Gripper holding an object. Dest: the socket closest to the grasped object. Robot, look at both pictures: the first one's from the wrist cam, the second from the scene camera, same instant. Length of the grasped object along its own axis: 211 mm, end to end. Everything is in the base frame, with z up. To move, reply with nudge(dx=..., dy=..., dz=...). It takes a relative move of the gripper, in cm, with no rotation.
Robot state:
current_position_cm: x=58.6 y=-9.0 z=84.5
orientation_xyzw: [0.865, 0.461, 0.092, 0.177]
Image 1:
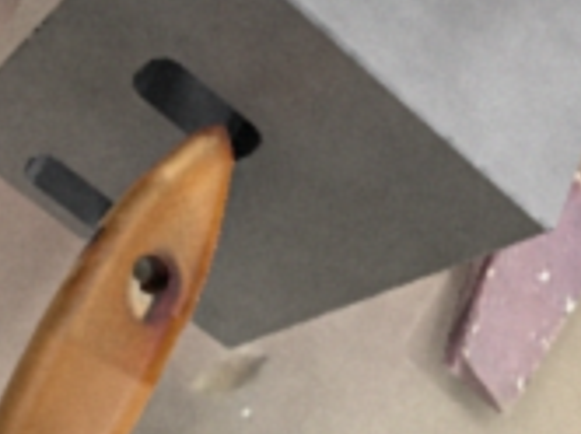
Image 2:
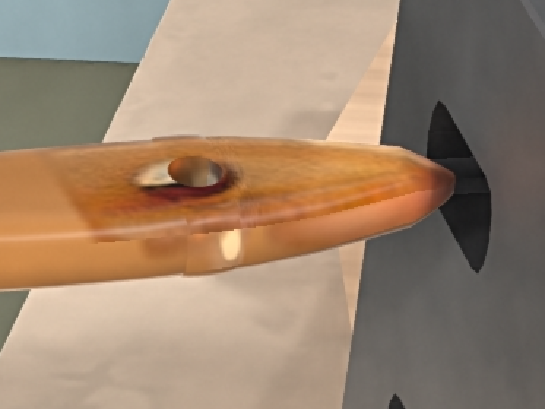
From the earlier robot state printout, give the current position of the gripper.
x=58.6 y=-9.0 z=84.5
